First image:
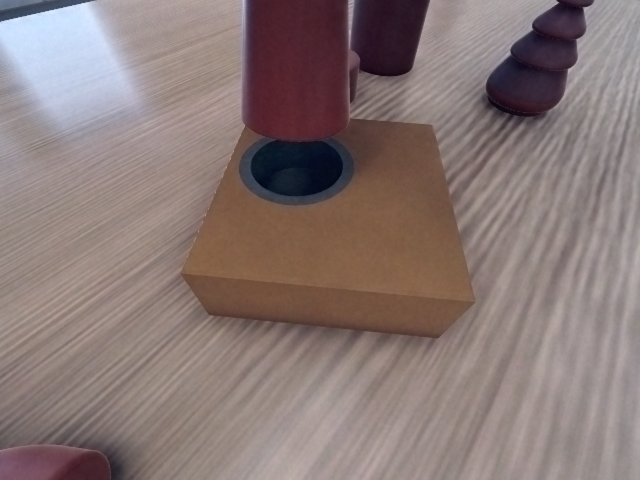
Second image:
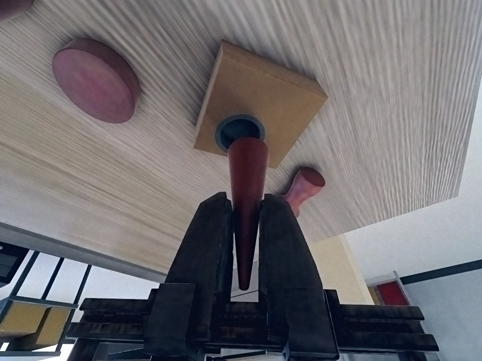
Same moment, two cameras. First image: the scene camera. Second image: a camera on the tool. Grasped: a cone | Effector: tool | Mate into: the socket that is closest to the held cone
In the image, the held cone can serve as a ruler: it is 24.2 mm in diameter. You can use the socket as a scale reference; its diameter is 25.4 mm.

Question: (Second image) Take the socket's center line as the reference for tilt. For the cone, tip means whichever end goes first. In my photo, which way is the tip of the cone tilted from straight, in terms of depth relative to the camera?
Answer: Away from the camera
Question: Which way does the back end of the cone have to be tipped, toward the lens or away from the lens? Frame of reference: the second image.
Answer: Away from the lens
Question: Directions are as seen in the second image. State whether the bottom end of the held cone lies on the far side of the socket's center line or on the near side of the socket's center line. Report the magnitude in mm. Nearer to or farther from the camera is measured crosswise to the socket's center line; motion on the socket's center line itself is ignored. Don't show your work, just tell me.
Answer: far side, 1.0 mm
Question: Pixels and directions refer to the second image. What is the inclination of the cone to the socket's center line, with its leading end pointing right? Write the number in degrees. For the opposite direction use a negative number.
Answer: 6
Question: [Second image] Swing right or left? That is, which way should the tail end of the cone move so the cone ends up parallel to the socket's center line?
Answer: right
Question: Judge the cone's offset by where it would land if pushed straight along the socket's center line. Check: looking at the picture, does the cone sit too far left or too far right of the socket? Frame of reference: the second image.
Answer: Too far right
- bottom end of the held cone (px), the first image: [296, 116]
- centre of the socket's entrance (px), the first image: [297, 163]
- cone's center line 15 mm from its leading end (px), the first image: [296, 38]
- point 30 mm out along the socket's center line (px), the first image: [291, 40]
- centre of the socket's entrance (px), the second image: [240, 136]
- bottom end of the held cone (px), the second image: [248, 154]
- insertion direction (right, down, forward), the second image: [-0.08, -0.75, 0.66]
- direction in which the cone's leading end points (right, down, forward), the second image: [0.04, -0.70, 0.71]
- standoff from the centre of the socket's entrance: 16.2 mm
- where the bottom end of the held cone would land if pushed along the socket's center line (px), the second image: [245, 137]
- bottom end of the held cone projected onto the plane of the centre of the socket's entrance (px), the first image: [298, 172]
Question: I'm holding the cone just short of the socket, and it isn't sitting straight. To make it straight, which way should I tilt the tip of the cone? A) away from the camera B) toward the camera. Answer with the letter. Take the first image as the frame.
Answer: A
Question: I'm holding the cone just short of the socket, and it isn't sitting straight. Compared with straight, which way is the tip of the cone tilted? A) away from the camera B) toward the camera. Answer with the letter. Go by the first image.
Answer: B
